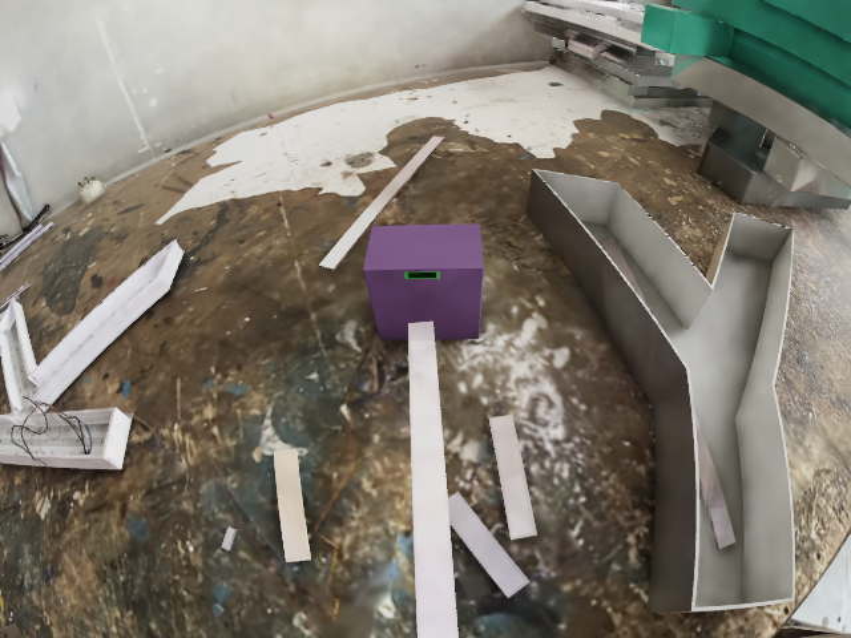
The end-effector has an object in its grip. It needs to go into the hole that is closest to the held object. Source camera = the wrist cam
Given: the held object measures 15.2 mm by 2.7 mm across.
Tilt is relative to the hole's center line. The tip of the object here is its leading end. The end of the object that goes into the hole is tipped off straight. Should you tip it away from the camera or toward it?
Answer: toward

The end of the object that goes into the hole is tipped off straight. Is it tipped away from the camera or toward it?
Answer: away

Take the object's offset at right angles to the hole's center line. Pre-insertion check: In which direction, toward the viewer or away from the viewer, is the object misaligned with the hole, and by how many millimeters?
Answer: Away from the viewer, 19.7 mm

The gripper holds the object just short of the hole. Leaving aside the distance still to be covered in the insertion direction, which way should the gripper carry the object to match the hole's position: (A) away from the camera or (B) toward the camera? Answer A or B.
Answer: B

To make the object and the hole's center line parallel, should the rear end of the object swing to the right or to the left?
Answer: Left

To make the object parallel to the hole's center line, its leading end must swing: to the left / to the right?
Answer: Right

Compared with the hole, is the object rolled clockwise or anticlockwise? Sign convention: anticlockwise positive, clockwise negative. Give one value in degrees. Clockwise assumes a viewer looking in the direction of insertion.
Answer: 2
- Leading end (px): (420, 323)
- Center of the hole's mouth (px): (422, 275)
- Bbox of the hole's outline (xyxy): [407, 272, 436, 278]
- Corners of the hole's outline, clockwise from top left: (407, 272), (436, 272), (436, 278), (408, 278)
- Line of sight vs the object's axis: 43 degrees
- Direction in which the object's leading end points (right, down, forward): [-0.04, -0.67, 0.74]
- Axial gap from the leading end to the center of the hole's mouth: 22.0 mm
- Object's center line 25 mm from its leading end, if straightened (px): (418, 358)
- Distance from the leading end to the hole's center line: 19.7 mm
